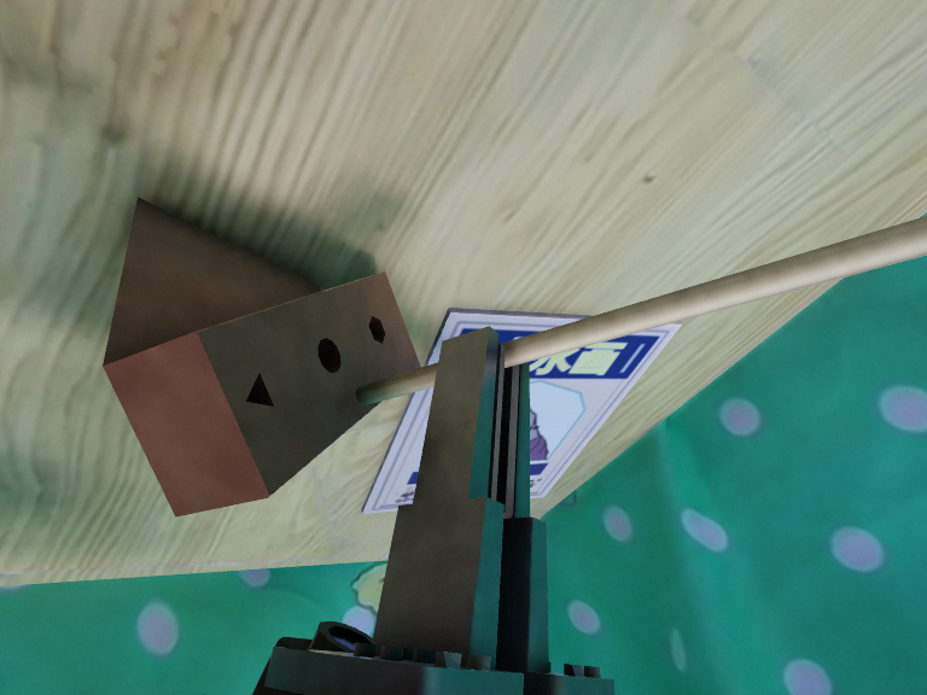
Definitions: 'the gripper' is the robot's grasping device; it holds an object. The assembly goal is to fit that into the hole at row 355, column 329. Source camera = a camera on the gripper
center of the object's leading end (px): [362, 395]
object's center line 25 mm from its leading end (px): [421, 378]
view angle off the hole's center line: 55 deg
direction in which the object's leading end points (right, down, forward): [-0.79, 0.25, 0.56]
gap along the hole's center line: 3.7 mm
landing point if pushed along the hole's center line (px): [352, 398]
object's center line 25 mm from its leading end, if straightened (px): [431, 376]
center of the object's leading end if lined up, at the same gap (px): [339, 352]
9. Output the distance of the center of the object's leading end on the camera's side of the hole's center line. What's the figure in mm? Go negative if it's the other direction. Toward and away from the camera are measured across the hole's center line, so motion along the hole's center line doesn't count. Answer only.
-5.1
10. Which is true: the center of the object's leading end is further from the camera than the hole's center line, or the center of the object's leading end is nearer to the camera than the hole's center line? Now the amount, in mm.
5.1 mm further
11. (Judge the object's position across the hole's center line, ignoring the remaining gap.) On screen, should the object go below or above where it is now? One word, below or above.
above
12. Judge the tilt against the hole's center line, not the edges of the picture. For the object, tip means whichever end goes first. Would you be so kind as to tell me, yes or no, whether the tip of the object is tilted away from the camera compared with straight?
Yes
